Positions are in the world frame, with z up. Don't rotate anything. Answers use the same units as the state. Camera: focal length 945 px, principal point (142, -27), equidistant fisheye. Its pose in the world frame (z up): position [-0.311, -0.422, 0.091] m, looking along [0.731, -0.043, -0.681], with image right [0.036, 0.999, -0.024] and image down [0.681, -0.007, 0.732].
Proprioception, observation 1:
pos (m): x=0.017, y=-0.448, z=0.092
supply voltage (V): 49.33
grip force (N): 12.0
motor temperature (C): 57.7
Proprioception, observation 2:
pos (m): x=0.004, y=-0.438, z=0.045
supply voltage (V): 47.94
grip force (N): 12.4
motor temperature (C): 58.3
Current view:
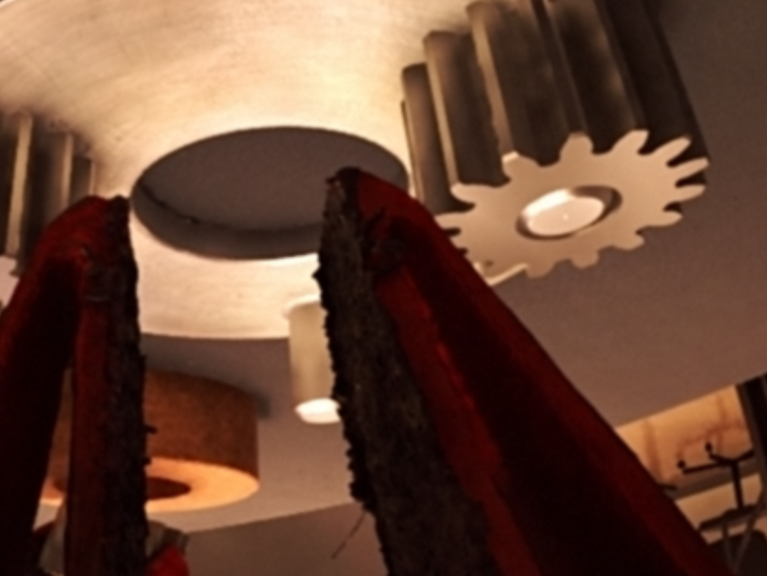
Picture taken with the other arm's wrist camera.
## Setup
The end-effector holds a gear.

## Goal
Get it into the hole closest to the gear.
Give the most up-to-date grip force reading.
12.4 N
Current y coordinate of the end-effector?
-0.438
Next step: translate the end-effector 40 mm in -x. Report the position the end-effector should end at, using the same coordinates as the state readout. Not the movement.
x=-0.036, y=-0.438, z=0.045
